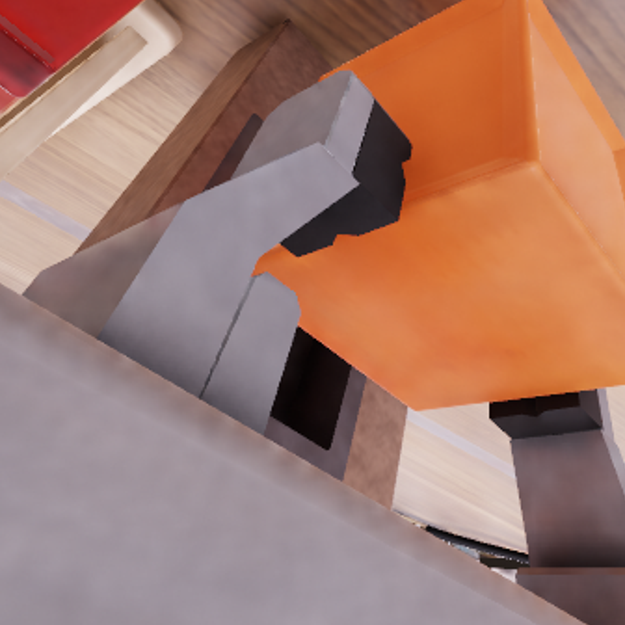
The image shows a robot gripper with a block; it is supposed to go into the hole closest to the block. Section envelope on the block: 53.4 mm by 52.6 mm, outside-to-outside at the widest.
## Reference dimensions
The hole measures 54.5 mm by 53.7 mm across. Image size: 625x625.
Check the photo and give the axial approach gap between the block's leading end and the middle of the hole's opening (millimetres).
31
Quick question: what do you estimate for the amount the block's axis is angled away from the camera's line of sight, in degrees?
53
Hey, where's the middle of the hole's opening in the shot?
[292, 286]
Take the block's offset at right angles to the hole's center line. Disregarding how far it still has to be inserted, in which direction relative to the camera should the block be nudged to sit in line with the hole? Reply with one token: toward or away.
away
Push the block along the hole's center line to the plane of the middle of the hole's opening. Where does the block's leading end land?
[268, 260]
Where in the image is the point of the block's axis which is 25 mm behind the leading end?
[458, 199]
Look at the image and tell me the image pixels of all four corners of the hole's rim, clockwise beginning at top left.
[260, 143], [380, 255], [329, 452], [146, 339]
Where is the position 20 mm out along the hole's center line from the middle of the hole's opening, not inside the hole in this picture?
[351, 271]
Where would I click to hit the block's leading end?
[362, 231]
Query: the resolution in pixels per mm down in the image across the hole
4.1
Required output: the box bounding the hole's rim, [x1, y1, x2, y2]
[146, 143, 380, 452]
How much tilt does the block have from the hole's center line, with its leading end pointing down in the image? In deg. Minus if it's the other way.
+1
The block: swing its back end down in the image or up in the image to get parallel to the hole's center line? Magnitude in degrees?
1° down
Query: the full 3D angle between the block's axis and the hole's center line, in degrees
2
